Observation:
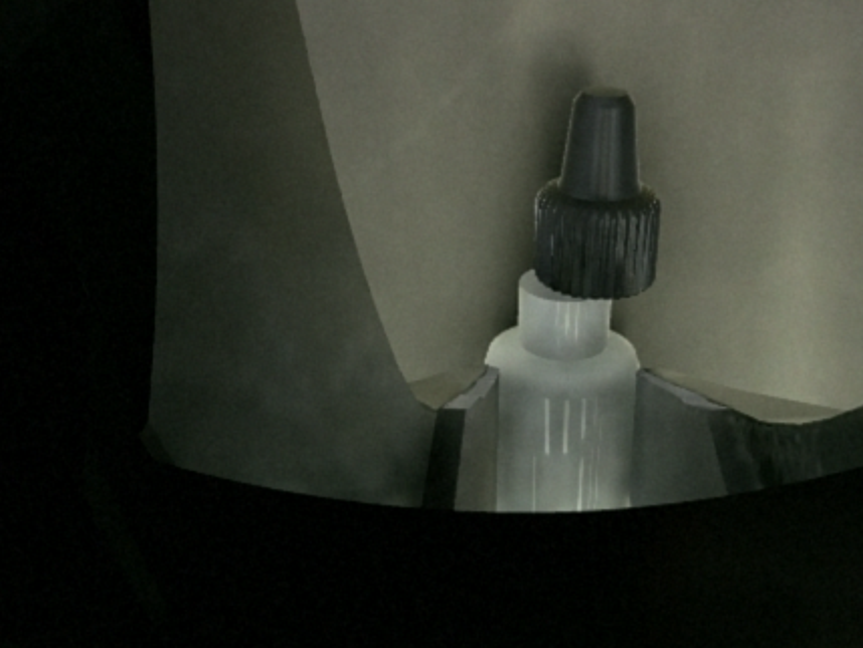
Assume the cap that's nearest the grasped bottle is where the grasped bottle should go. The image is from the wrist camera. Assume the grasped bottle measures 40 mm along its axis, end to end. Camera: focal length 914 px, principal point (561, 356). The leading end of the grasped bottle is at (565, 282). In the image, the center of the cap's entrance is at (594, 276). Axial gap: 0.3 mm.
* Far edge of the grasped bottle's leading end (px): (567, 265)
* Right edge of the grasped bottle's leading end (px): (612, 285)
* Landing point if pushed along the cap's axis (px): (565, 280)
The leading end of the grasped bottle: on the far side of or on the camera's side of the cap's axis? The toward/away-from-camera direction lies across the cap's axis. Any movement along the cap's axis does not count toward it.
Camera's side
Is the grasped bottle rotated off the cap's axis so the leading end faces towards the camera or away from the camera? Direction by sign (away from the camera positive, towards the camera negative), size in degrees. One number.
2
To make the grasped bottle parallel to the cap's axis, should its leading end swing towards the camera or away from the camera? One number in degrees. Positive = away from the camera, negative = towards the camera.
-2
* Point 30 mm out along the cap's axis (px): (582, 463)
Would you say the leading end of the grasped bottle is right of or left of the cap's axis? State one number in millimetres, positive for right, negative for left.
-3.6
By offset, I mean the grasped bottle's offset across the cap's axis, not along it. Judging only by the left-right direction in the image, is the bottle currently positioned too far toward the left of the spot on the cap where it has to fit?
Yes
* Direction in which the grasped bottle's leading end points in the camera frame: [0.04, -0.88, -0.47]
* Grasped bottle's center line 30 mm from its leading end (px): (557, 474)
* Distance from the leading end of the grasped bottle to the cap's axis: 4.1 mm
